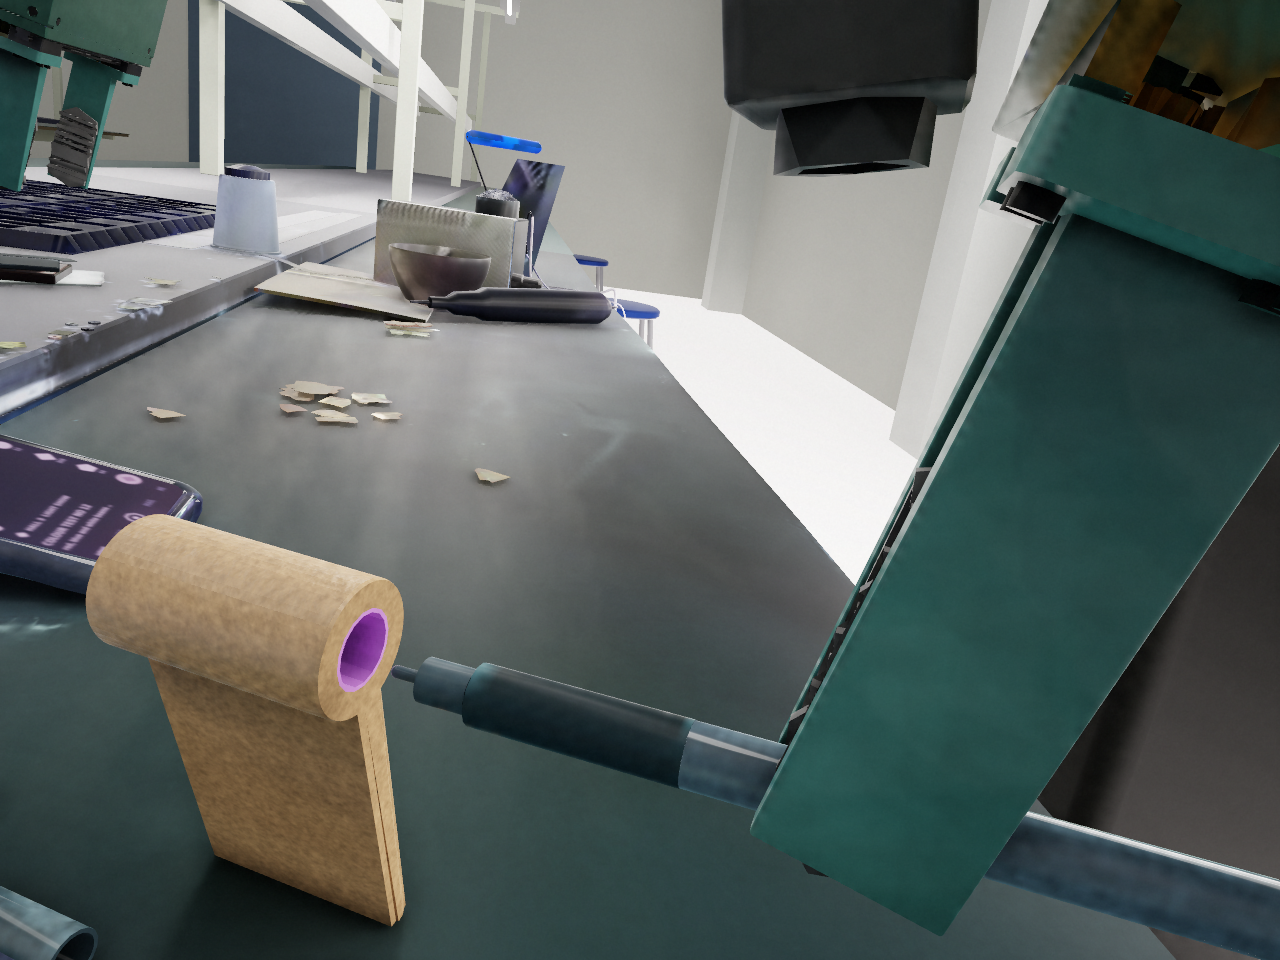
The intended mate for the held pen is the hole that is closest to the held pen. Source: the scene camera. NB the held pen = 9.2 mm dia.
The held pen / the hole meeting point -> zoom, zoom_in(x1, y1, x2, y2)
zoom_in(250, 550, 610, 910)
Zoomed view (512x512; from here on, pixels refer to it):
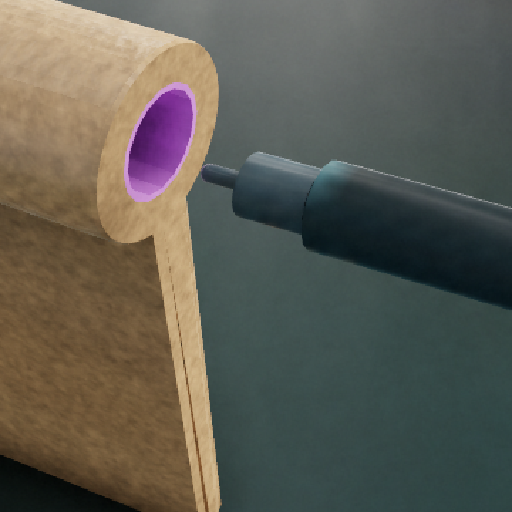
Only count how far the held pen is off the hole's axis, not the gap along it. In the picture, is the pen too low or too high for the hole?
It's too low in the picture.
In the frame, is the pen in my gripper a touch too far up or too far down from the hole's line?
down
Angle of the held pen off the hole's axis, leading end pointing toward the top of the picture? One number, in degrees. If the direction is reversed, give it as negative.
-2
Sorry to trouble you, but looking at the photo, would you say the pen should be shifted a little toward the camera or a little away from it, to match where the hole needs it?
away
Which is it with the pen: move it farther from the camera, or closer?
Move it farther from the camera, 1.5 mm.
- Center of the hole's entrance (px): (161, 142)
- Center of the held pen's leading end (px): (201, 170)
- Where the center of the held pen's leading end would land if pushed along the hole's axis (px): (149, 154)
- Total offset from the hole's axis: 2.1 mm
